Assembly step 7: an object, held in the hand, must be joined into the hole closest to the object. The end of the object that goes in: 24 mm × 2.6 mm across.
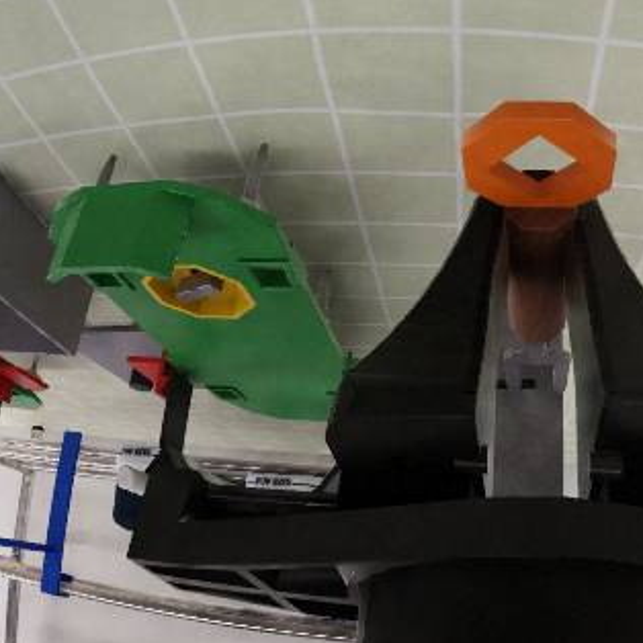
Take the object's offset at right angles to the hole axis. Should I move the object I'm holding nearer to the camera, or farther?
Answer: I should move it farther.
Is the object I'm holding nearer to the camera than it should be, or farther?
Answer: It's nearer than it should be.
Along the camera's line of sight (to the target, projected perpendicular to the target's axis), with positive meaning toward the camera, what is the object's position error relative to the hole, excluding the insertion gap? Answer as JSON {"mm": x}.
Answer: {"mm": 5.5}
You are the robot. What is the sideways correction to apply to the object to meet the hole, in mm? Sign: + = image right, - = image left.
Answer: -13.0 mm
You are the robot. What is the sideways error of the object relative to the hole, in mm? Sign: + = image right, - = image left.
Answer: +13.0 mm
